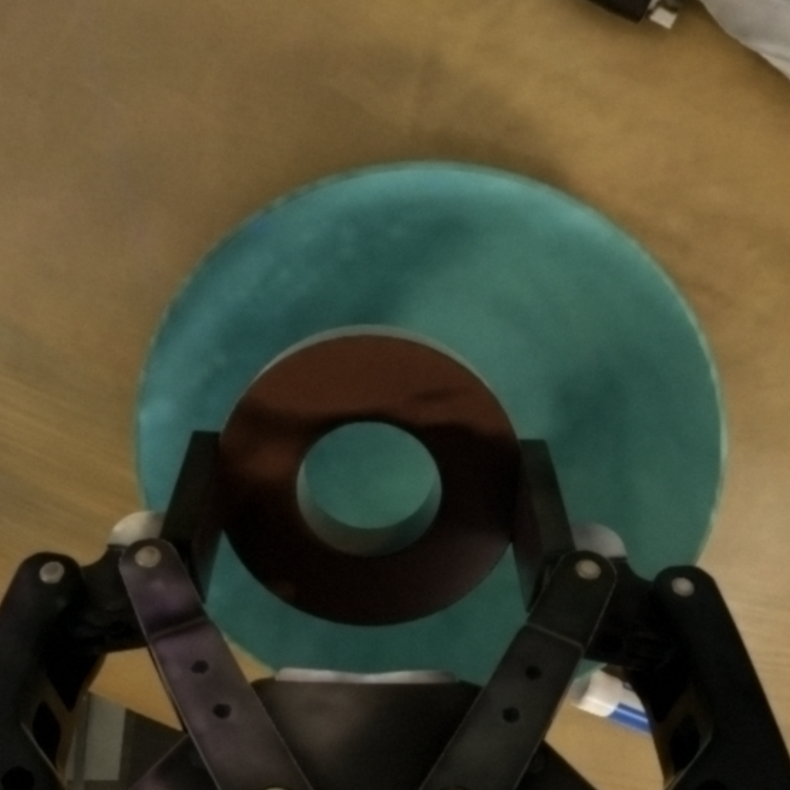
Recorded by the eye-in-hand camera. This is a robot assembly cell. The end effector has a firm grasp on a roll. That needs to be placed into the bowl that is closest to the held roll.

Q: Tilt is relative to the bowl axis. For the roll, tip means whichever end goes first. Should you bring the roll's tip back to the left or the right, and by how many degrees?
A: The right, 6°
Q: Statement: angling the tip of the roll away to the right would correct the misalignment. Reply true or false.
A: true
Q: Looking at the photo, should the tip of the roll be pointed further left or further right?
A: It should be pointed further right.
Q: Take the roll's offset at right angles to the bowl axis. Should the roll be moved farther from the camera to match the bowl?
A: Yes
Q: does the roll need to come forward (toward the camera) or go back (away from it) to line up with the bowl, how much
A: back, 4.1 mm
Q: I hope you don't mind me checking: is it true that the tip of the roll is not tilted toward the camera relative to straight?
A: Yes
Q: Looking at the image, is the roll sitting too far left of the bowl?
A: Yes
